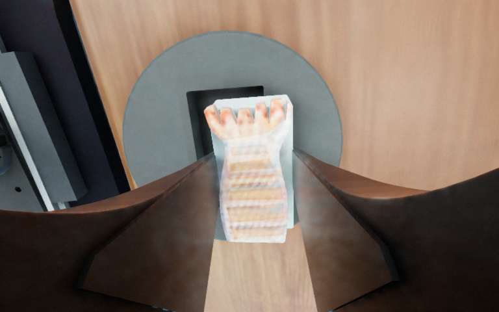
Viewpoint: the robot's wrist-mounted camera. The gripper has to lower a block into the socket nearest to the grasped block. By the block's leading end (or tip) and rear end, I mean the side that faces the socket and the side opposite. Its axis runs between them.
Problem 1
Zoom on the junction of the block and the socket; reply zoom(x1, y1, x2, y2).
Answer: zoom(130, 20, 380, 270)
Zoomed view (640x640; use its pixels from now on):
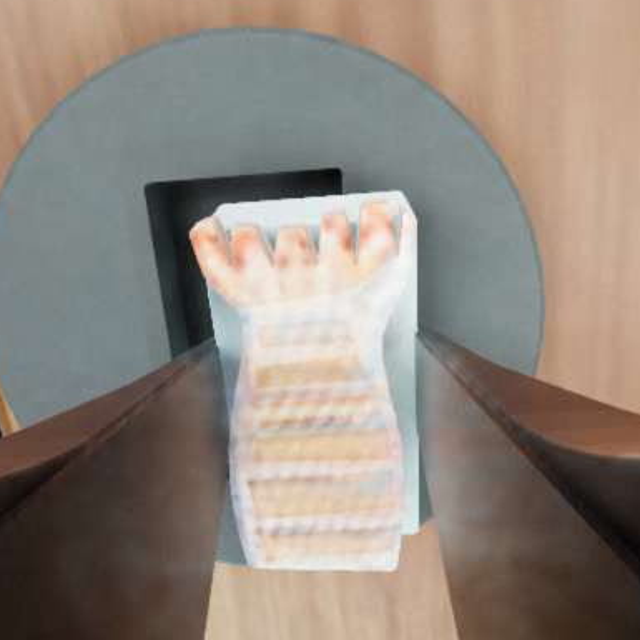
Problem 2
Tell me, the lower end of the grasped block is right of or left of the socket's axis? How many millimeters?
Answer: right, 14 mm
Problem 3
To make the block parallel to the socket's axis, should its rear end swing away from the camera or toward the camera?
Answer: toward
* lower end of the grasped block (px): (322, 350)
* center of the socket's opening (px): (259, 339)
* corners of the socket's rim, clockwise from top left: (142, 183), (342, 167), (359, 473), (191, 481)
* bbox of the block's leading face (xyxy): [218, 189, 407, 479]
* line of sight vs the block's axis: 25 deg
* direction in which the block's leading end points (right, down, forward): [0.04, -0.42, 0.91]
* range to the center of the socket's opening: 14.3 cm
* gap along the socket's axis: 6 mm
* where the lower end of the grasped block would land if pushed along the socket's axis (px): (322, 342)
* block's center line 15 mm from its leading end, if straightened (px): (321, 377)
